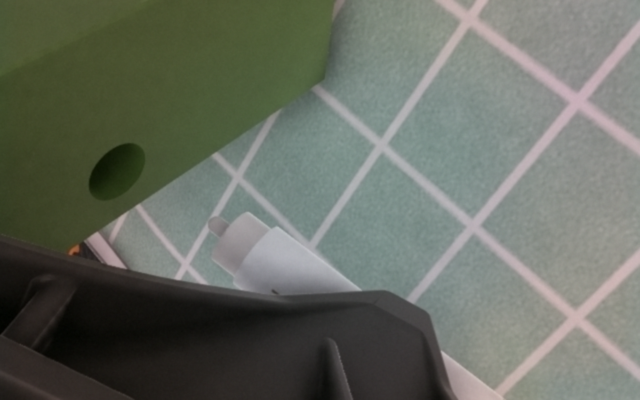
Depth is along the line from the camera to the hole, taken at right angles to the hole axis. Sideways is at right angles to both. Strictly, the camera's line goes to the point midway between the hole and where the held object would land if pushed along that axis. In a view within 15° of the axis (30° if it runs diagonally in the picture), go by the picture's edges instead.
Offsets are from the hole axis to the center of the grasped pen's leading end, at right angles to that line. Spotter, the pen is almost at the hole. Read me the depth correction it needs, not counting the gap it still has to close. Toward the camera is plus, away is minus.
-6 mm

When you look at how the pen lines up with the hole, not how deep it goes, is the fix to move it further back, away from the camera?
Yes

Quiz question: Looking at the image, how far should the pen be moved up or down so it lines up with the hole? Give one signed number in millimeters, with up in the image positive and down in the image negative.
-5 mm

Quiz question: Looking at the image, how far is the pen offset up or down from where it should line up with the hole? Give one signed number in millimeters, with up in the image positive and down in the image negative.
+5 mm

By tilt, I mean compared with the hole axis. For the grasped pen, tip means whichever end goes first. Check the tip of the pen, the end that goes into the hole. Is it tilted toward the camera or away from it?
Toward the camera

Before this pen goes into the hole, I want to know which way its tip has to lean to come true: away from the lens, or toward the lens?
Away from the lens

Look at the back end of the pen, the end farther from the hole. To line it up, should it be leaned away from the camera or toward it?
Toward it
